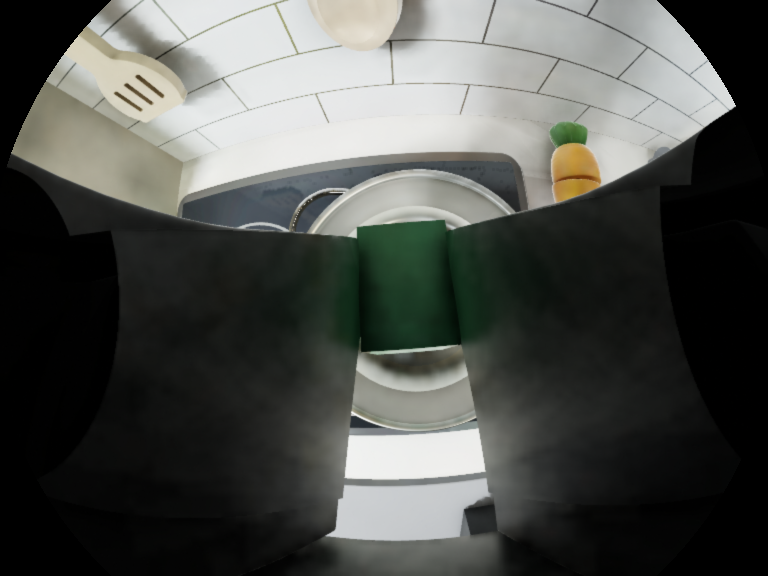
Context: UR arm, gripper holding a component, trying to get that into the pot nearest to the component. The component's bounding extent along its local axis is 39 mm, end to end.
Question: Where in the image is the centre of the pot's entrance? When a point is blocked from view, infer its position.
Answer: [423, 303]
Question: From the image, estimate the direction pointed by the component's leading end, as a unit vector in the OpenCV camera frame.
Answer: [0.08, 0.26, 0.96]
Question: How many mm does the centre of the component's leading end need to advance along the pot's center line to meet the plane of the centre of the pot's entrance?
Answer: Hard to tell from nearly end-on: about 3 to 16 mm. A side view would help.
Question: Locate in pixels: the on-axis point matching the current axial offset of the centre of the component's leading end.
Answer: [424, 304]
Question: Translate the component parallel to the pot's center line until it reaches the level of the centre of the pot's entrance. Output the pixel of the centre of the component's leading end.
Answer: [406, 307]
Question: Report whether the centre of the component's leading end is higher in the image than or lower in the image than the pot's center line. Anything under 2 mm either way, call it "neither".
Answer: neither
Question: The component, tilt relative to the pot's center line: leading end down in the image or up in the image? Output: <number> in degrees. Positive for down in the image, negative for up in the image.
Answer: 15
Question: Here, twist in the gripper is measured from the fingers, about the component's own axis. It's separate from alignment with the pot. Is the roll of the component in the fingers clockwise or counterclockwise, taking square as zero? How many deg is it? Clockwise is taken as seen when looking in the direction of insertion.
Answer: Counterclockwise, 1°
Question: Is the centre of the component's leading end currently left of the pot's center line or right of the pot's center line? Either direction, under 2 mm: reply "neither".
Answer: Left
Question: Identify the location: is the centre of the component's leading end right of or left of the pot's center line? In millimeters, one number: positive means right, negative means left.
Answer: -7.1
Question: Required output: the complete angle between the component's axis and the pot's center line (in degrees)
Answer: 15°
